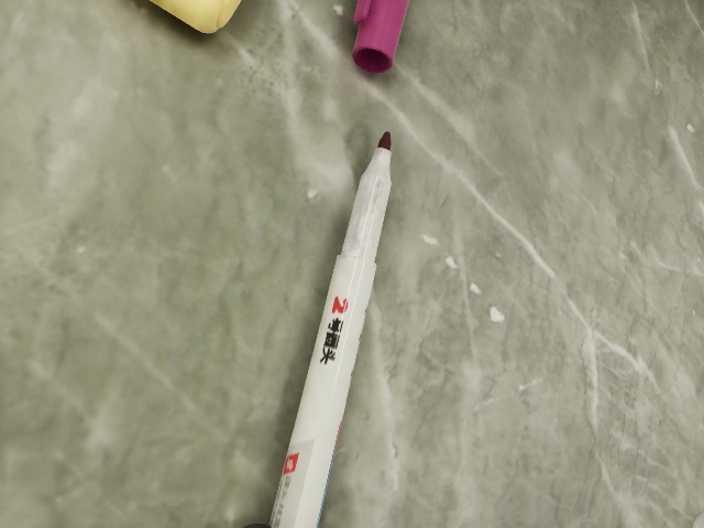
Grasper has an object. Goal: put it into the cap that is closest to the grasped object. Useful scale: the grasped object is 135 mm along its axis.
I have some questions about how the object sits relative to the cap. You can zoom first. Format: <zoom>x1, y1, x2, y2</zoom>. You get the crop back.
<zoom>260, 0, 500, 240</zoom>
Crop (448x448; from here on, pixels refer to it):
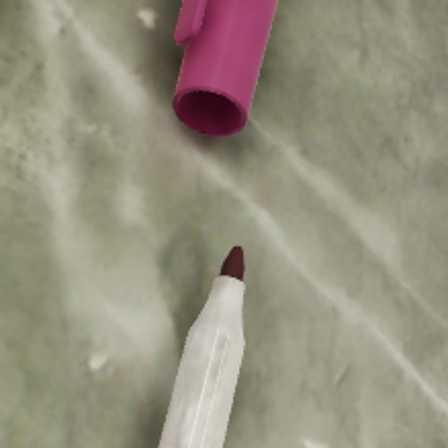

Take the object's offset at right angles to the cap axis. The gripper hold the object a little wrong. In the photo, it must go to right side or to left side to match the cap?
Left side

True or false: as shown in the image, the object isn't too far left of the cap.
True

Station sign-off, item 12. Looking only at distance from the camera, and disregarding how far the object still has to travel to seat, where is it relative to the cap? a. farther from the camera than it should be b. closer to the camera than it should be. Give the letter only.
a

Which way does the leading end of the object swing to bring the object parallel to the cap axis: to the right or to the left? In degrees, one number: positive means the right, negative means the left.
0

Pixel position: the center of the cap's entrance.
(209, 113)

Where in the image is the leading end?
(238, 246)

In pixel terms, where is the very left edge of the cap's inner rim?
(177, 104)

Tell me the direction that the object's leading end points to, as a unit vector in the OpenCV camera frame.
[0.23, -0.96, 0.18]

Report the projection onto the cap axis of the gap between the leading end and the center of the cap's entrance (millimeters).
17.6 mm

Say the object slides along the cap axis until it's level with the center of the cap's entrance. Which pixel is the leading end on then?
(264, 134)
